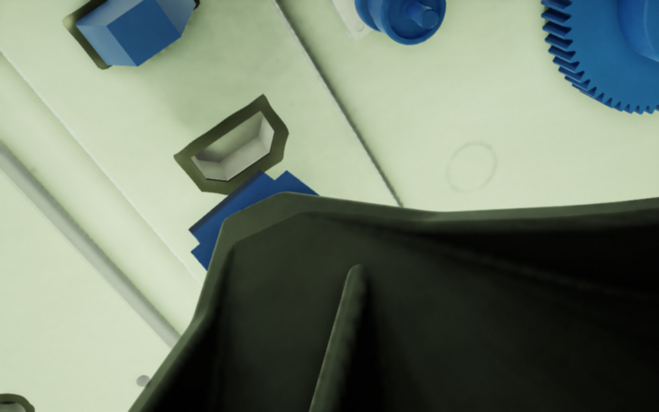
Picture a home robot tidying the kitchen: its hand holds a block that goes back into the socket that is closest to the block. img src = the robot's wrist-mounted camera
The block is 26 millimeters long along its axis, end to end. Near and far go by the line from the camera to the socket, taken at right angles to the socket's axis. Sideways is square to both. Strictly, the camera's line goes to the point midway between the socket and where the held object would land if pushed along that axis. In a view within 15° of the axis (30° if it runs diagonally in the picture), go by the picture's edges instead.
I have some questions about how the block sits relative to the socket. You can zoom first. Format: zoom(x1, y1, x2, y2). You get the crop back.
zoom(60, 50, 290, 280)
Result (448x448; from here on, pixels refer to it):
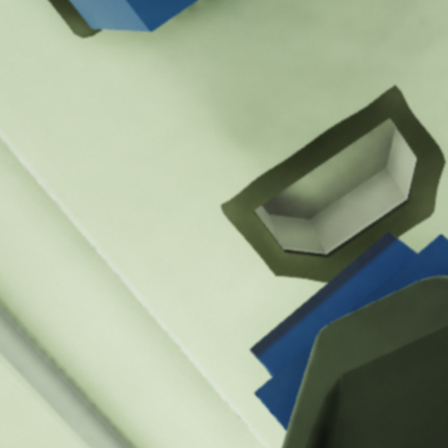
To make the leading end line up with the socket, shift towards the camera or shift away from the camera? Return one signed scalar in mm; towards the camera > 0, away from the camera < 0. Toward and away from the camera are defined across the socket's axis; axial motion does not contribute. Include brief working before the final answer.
Leading end at [343, 319], socket at [345, 197]
Gap along the axis ≈ 31.8 mm
Pushed straight in, it lands at [286, 195]
Its miss has a component of 28.0 px towards the camera
Scale that way ≈ 8.2 px/mm
Offset = 28.0 / 8.2 = 3.4 mm
Answer: -3.4
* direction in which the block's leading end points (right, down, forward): [-0.46, -0.34, 0.82]
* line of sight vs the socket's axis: 25°
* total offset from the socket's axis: 6.7 mm
